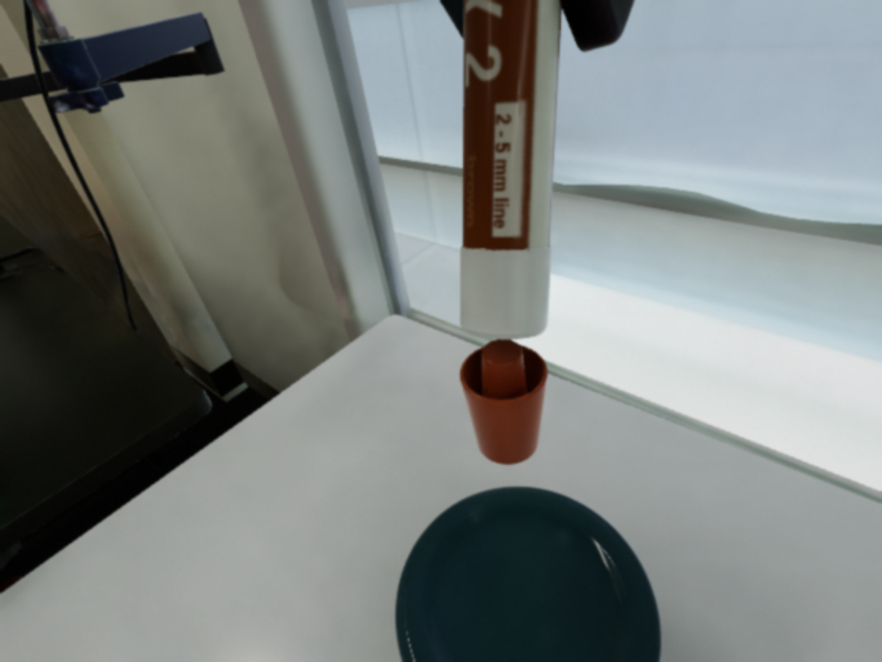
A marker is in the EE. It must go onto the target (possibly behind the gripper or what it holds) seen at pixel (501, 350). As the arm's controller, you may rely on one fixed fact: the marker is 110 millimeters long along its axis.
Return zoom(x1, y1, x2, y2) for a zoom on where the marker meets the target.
zoom(400, 180, 660, 440)
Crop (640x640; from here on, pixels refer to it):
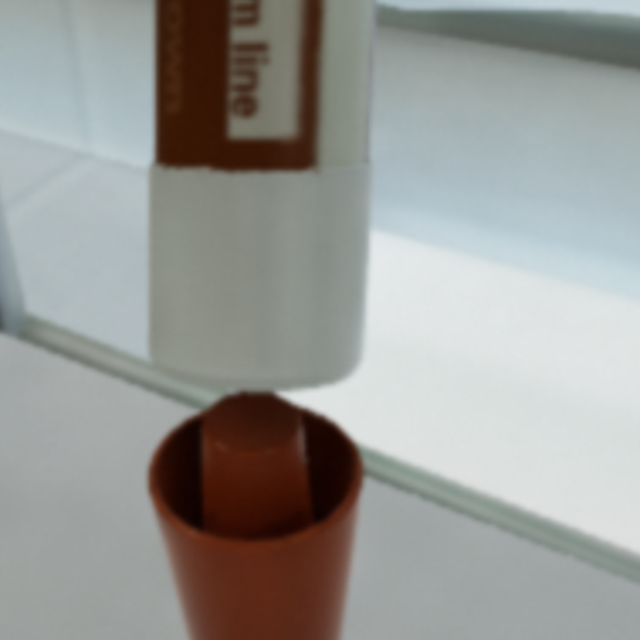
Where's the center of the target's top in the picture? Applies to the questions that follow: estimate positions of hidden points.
(250, 419)
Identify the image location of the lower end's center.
(254, 365)
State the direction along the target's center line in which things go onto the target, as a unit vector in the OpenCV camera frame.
[0.13, 0.79, 0.60]
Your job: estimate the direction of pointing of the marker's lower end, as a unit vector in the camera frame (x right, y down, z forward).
[0.01, 0.97, 0.25]
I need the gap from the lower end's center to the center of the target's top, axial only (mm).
4.6
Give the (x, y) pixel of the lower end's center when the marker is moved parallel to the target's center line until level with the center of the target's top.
(257, 408)
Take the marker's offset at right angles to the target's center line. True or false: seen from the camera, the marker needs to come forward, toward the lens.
True
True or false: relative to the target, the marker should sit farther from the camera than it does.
False
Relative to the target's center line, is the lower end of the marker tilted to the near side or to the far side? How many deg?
22.9° to the near side
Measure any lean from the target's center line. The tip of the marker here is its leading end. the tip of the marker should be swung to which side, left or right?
right
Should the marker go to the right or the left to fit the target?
It should go to the left.
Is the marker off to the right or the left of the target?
It's off to the right.
